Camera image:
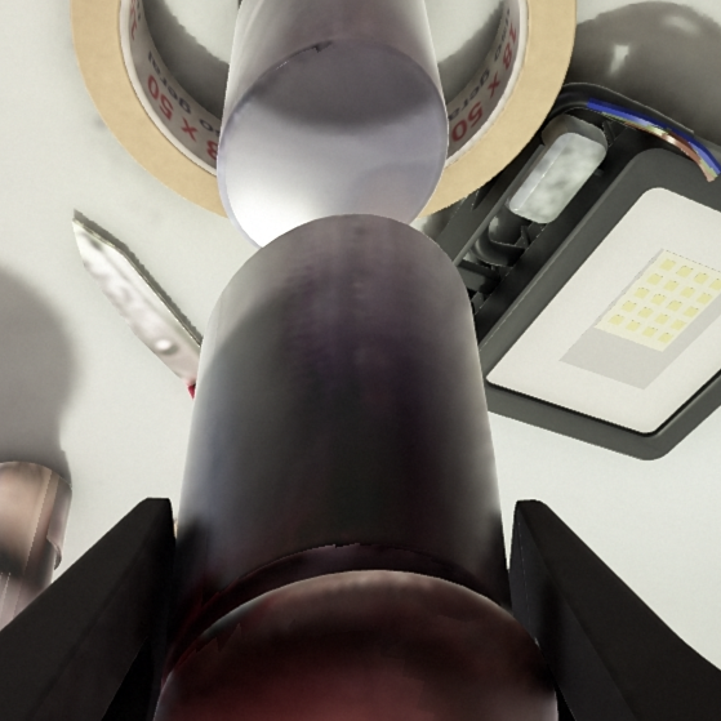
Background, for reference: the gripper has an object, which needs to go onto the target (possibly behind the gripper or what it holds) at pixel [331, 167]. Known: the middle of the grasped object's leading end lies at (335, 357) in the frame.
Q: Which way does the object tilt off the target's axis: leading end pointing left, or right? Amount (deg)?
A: right, 1 degree
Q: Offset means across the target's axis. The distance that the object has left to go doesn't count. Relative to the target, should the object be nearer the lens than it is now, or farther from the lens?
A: Nearer
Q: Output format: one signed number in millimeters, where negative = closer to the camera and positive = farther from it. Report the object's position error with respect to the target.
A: 8
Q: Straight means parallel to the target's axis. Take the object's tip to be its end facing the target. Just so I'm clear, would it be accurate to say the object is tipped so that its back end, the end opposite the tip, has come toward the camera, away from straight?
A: Yes
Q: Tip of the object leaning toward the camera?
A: No
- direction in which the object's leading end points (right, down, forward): [-0.01, -0.45, 0.89]
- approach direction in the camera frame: [-0.02, -0.64, 0.77]
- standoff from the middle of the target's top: 37 mm
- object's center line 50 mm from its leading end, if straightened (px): (342, 689)
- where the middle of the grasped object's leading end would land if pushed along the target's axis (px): (331, 205)
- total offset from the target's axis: 8 mm
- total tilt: 13 degrees
